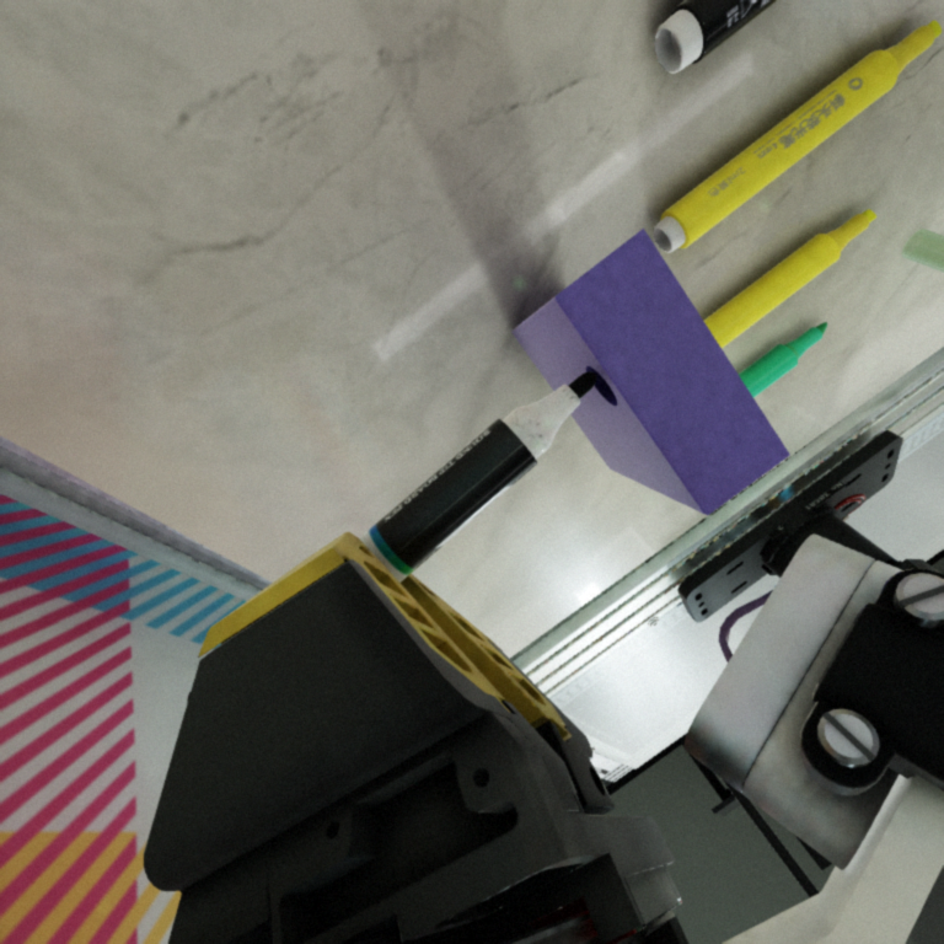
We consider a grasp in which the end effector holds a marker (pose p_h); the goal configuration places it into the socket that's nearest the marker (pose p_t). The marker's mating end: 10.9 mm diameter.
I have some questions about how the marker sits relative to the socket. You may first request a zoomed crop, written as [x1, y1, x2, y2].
[480, 250, 690, 460]
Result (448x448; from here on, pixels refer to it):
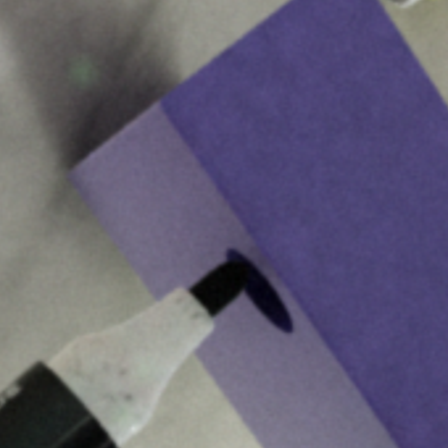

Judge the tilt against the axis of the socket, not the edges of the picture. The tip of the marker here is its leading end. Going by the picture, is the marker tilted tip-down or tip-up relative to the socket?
tip-up

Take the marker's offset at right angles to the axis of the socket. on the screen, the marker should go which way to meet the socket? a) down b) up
a

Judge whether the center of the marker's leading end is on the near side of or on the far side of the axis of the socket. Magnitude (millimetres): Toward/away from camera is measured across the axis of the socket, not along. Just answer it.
6.8 mm to the near side

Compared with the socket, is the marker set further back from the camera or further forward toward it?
Further forward

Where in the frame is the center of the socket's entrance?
(259, 291)

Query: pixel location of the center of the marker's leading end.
(246, 265)

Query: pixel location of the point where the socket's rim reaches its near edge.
(270, 283)

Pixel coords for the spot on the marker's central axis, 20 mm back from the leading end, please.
(118, 374)

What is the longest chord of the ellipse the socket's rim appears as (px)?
106

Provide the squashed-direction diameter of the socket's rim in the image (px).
25

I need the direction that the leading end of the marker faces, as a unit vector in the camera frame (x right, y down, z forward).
[0.76, -0.65, -0.03]

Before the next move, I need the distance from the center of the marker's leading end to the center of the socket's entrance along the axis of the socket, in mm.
1.0

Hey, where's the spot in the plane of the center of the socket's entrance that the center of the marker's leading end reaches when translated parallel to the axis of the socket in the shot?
(252, 260)

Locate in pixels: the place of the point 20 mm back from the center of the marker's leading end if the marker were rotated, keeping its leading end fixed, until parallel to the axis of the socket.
(111, 366)

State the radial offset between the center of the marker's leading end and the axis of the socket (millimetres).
7.7

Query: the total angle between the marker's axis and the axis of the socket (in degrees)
4
